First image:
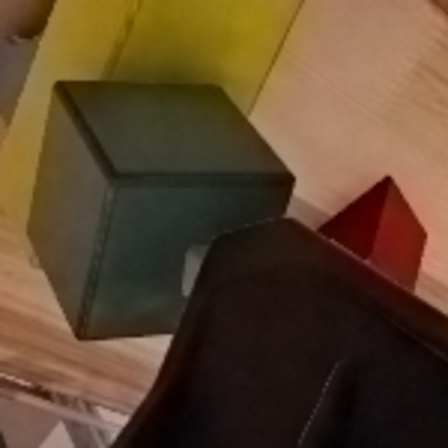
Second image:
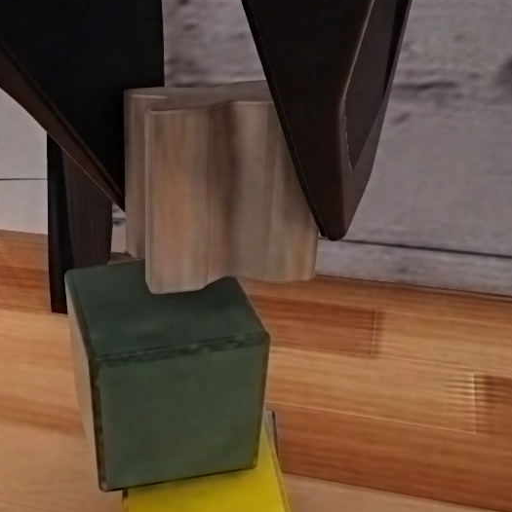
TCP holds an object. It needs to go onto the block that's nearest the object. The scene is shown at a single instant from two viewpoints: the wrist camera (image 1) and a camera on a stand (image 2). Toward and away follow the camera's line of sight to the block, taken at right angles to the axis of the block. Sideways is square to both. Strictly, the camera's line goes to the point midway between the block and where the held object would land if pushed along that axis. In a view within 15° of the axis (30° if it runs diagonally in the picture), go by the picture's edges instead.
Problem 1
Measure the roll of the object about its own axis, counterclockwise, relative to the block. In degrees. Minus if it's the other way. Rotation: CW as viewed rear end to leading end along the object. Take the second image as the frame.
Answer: -1
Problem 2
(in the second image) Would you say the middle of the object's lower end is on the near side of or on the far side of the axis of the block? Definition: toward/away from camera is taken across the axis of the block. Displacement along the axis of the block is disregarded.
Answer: near side
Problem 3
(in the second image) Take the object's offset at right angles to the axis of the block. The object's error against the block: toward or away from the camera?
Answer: Toward
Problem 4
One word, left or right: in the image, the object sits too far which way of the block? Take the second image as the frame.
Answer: right
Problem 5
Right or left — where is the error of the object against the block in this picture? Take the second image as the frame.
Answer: Right
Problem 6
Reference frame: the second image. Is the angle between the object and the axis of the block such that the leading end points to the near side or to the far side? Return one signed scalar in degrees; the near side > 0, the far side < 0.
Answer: 13
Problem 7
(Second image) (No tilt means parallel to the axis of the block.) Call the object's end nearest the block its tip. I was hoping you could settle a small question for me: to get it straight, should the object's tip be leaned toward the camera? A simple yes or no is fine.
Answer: No
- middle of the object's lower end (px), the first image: (248, 316)
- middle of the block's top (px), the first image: (187, 262)
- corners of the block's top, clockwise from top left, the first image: (112, 178), (301, 177), (250, 332), (75, 346)
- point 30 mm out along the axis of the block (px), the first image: (276, 400)
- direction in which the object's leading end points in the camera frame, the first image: [-0.51, -0.44, 0.74]
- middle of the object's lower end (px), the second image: (214, 263)
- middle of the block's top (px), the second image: (161, 298)
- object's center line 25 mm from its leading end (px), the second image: (220, 93)
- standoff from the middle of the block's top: 8.1 mm
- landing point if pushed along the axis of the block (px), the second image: (211, 306)
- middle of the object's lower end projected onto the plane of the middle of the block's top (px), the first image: (225, 283)
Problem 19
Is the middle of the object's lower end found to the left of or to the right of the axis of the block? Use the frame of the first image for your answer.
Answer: right
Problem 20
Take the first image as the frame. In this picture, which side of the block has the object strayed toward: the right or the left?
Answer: It has strayed toward the right.
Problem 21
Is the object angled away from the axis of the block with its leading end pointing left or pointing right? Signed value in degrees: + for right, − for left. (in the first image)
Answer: -10
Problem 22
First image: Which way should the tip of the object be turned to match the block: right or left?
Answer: Right
